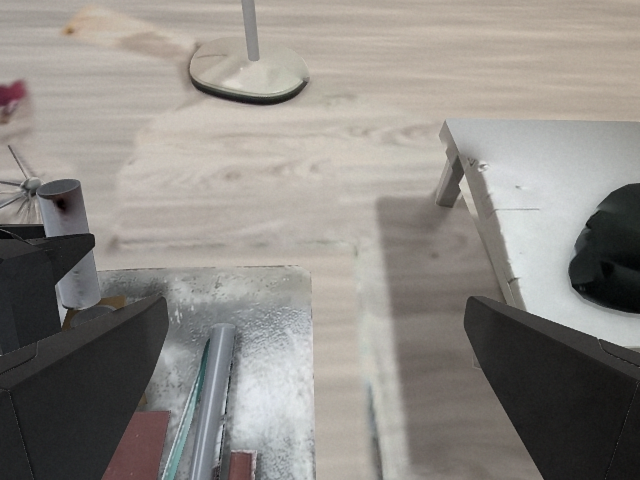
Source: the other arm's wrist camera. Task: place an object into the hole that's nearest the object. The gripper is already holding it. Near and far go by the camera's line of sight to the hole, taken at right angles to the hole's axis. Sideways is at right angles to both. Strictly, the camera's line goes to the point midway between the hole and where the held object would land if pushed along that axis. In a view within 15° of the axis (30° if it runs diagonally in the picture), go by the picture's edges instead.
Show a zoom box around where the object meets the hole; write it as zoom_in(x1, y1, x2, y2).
zoom_in(0, 120, 240, 360)
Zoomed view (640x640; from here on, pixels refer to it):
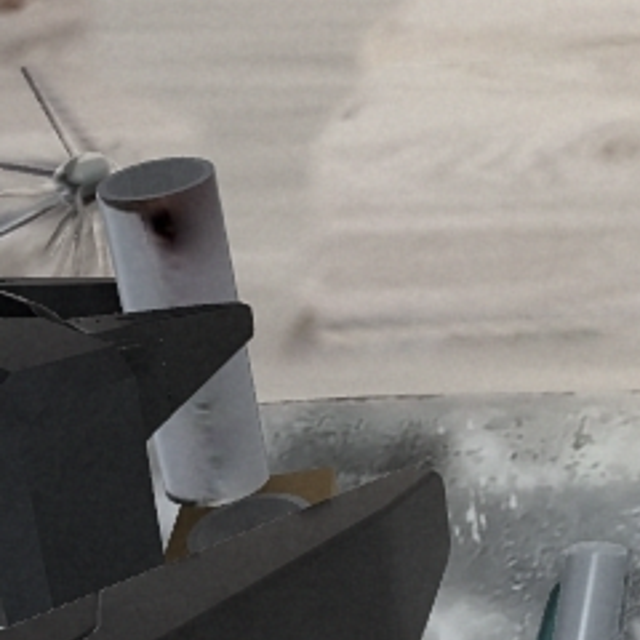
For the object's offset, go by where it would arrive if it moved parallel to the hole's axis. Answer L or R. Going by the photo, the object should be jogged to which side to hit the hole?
R
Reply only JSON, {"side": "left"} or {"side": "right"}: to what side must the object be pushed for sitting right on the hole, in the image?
{"side": "right"}
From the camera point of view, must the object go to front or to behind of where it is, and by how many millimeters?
To front, 15.3 mm
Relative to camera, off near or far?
Far
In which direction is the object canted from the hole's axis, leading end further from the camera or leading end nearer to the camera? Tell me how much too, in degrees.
1° further
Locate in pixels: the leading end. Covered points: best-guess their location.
(218, 482)
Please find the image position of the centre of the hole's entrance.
(251, 526)
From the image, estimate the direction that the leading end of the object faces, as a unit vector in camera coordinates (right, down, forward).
[-0.07, 0.92, 0.38]
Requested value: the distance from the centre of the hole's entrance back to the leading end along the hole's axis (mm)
9.8
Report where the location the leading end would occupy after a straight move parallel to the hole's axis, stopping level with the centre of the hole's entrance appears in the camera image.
(223, 508)
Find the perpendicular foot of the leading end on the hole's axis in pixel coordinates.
(246, 499)
